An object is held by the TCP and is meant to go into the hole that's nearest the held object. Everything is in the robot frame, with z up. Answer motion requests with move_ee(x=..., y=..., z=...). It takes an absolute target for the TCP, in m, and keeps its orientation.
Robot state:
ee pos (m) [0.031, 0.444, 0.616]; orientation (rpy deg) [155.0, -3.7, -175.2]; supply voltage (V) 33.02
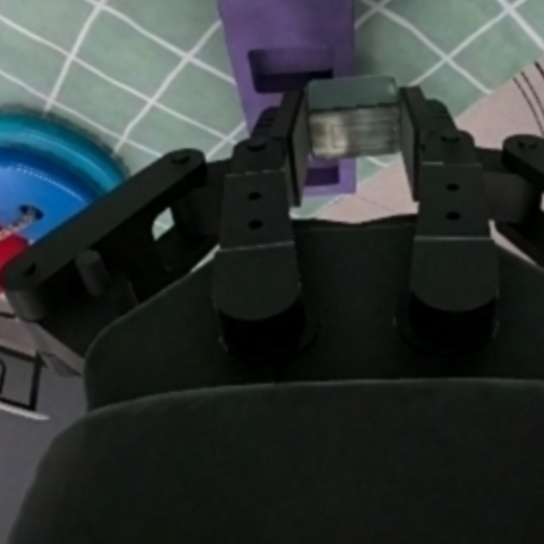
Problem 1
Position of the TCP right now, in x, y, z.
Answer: [0.031, 0.444, 0.616]
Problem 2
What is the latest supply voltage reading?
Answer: 33.02 V
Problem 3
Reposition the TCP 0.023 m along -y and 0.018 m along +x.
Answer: move_ee(x=0.049, y=0.421, z=0.616)
